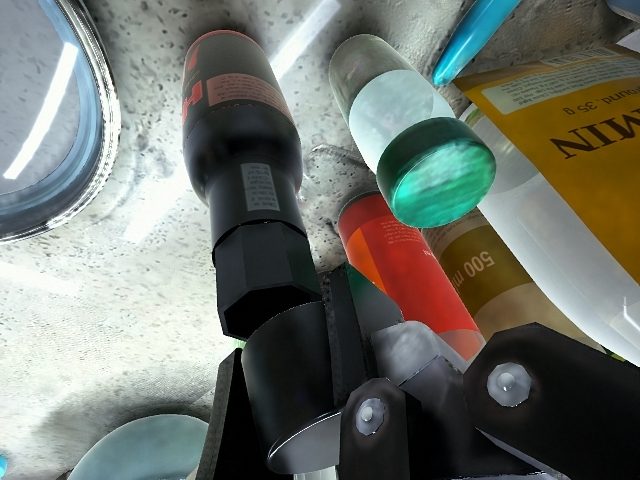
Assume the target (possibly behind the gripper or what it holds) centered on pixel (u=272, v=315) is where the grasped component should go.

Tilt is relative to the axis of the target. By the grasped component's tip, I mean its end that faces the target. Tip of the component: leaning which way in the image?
Left
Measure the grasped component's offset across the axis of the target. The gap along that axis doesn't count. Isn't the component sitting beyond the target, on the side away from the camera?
Yes
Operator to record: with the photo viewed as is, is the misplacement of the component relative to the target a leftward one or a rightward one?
Rightward
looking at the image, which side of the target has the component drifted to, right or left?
right
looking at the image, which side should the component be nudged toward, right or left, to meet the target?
left
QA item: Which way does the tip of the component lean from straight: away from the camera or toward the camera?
The tip leans 2° away from the camera.
